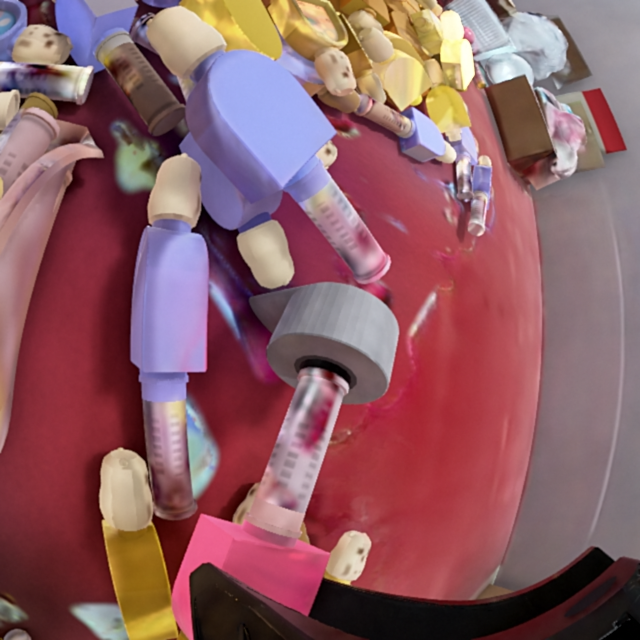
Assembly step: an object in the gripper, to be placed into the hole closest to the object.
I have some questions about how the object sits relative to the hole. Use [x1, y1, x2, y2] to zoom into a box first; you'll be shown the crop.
[230, 290, 460, 520]
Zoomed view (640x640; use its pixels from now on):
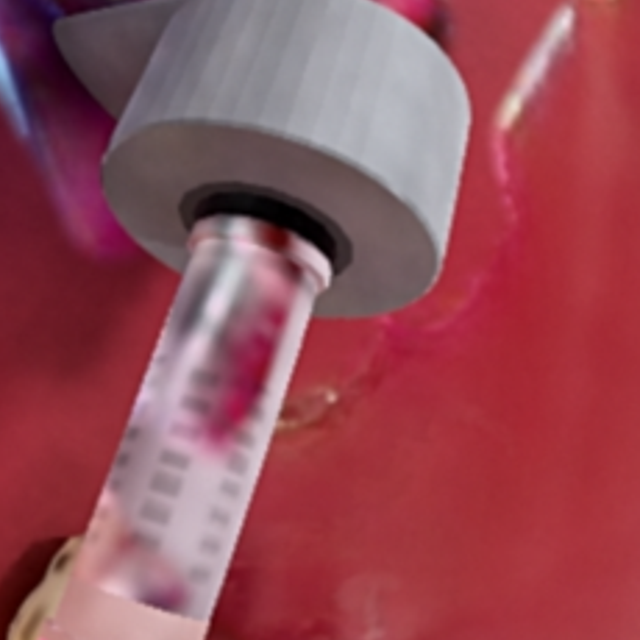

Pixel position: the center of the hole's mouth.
x=264, y=235

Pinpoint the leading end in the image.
x=262, y=247

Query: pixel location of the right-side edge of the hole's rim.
x=336, y=258

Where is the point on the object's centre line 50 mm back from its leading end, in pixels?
x=157, y=547

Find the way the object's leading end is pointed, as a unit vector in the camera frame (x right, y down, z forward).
[0.30, -0.81, 0.51]

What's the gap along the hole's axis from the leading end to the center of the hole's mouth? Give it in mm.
2.1 mm

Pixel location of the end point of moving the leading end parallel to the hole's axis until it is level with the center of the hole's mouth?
x=266, y=236

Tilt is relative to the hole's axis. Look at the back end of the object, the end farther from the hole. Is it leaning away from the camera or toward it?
Away

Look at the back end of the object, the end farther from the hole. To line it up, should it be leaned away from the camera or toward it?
Toward it
